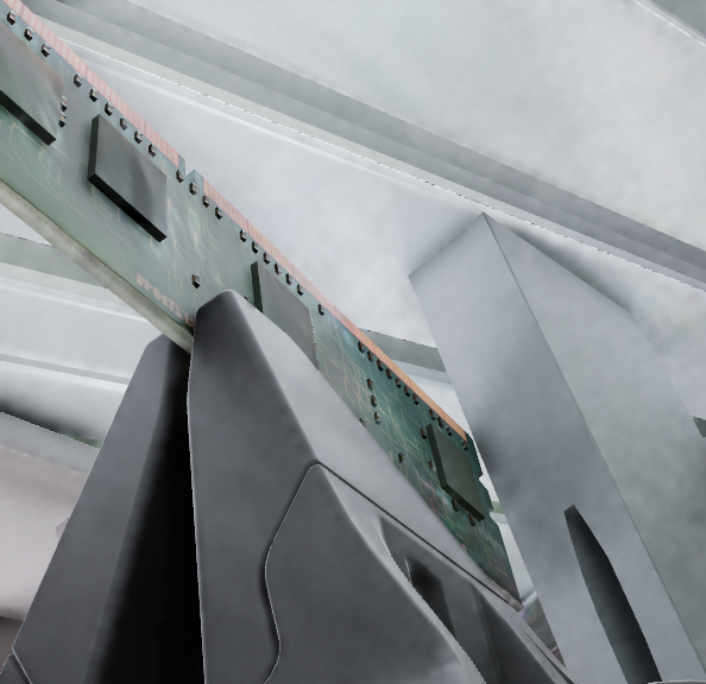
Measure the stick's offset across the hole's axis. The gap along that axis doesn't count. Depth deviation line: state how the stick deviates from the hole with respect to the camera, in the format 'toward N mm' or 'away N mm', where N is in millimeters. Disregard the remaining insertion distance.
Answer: away 21 mm

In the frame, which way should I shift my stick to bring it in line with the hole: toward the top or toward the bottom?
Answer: bottom

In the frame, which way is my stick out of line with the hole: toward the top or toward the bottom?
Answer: top

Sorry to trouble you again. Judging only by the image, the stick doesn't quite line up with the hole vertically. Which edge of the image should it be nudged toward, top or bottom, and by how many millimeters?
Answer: Bottom, 7 mm

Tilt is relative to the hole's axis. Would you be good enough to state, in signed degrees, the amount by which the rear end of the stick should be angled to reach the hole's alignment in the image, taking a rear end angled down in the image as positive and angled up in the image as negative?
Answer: +15°

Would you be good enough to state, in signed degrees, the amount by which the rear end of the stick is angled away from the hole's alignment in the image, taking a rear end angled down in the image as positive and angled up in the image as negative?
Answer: -15°

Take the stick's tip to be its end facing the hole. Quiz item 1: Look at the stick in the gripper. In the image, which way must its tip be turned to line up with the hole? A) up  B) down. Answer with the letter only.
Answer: A
